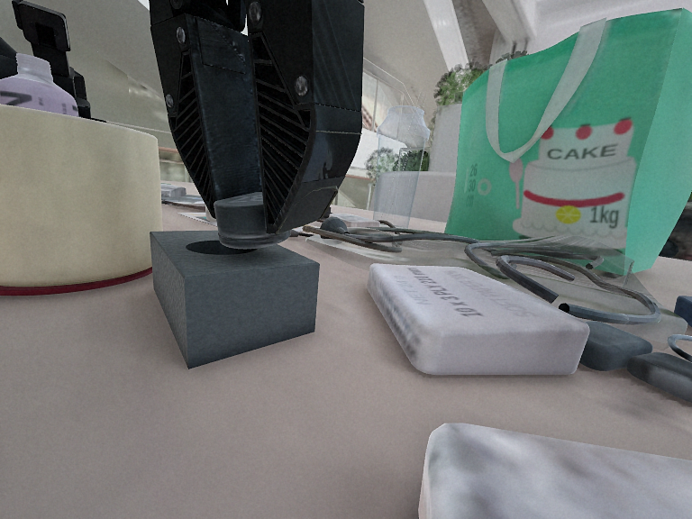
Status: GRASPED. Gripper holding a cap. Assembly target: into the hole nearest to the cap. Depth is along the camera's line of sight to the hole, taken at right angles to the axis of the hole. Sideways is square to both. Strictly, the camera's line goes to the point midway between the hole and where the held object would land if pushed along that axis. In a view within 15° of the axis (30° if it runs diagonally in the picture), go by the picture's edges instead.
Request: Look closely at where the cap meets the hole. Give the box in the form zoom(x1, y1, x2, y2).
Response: zoom(110, 150, 360, 400)
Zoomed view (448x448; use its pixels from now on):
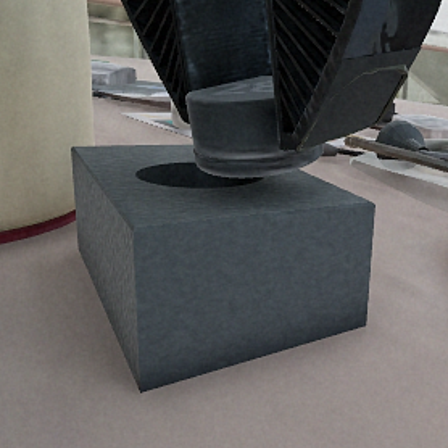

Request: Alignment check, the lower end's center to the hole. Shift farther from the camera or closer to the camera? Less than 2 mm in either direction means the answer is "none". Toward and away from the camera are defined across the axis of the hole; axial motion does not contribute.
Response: Farther

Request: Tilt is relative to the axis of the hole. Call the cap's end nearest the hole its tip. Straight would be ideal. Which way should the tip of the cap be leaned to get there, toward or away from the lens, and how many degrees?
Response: Toward the lens, 8.0°

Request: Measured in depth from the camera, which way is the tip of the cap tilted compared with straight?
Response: Away from the camera

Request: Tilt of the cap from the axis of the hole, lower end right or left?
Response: Right

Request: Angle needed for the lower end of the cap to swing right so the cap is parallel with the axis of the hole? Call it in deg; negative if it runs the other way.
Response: -9.2

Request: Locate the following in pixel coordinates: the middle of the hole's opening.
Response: (203, 173)

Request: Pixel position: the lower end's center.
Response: (262, 155)

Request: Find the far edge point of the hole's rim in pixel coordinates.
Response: (206, 162)

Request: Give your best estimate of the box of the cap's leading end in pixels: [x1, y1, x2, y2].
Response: [196, 136, 324, 178]

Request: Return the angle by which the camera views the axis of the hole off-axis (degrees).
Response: 77.4

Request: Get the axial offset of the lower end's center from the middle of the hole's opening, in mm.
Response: 8.5

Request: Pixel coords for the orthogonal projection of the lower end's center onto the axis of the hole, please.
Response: (202, 142)

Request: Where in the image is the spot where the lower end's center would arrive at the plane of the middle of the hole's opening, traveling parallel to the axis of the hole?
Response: (261, 188)

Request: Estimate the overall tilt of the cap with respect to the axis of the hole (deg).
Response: 12.1
